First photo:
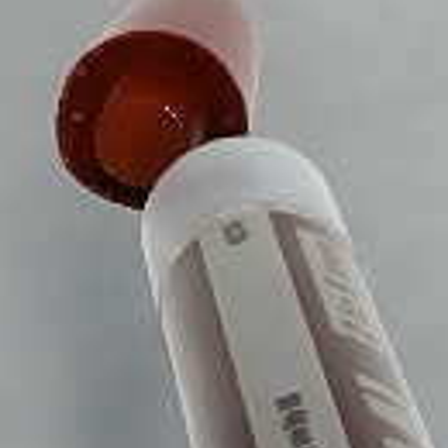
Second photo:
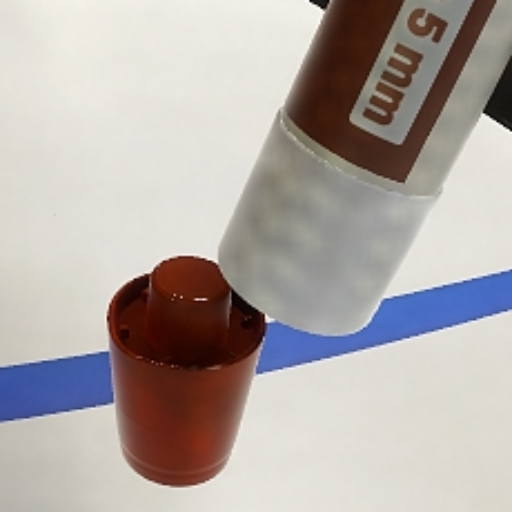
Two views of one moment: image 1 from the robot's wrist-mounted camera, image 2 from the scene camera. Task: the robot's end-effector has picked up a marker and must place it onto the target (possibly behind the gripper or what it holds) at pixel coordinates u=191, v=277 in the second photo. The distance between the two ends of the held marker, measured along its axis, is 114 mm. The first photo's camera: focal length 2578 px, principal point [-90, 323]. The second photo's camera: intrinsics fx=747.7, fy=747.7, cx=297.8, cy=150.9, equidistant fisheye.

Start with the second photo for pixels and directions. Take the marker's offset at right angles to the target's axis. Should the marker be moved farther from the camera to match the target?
Yes
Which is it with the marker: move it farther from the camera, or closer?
Move it farther from the camera, 2.6 mm.
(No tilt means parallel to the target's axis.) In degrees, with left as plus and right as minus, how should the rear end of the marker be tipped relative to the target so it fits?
+14°
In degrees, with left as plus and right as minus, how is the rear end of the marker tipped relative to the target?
-14°
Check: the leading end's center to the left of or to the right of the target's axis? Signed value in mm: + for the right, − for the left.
11.1
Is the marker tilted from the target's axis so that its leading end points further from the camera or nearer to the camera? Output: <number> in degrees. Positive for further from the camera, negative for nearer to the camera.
-4
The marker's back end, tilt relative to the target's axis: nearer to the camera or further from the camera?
Further
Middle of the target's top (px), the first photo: [142, 142]
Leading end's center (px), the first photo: [237, 225]
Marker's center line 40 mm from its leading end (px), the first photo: [301, 424]
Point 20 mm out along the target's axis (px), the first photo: [103, 221]
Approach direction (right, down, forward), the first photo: [0.25, -0.40, 0.88]
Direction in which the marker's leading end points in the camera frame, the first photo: [-0.01, -0.42, 0.91]
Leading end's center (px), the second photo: [295, 281]
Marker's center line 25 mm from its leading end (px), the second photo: [400, 68]
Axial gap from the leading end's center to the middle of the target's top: 3.4 mm
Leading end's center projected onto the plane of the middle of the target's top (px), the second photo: [290, 306]
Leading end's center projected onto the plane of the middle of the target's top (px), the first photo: [242, 212]
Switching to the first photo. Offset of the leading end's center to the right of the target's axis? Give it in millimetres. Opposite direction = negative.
11.1
